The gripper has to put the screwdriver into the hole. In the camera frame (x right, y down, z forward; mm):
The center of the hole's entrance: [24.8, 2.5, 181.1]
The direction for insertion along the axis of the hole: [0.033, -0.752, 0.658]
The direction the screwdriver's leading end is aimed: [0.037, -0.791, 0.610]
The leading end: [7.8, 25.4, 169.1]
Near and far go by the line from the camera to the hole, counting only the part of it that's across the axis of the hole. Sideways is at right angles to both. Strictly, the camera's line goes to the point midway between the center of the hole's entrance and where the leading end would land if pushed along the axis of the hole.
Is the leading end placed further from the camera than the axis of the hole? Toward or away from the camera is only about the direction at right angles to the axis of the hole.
yes

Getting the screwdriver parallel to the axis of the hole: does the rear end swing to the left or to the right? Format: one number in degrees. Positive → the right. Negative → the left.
1

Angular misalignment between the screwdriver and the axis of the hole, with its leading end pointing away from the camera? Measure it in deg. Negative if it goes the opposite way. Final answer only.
-4

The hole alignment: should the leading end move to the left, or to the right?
right
